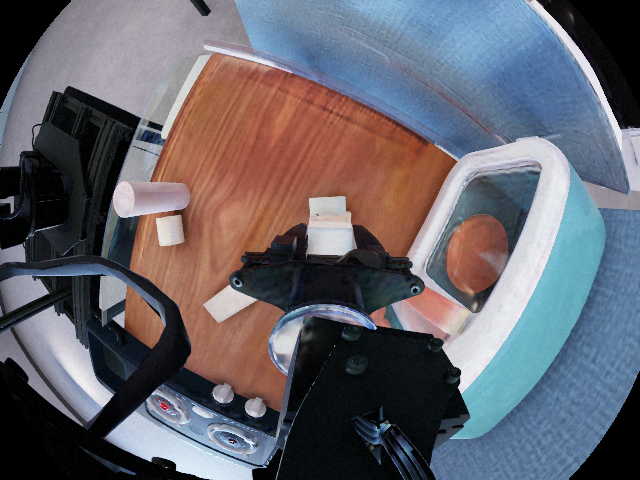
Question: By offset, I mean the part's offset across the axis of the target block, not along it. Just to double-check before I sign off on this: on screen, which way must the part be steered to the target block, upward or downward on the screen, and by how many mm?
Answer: Upward, 2.7 mm
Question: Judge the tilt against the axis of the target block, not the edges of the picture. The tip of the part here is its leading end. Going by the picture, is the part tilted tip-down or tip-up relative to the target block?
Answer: tip-up
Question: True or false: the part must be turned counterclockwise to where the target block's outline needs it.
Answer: True
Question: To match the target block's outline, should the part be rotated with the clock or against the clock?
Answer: against
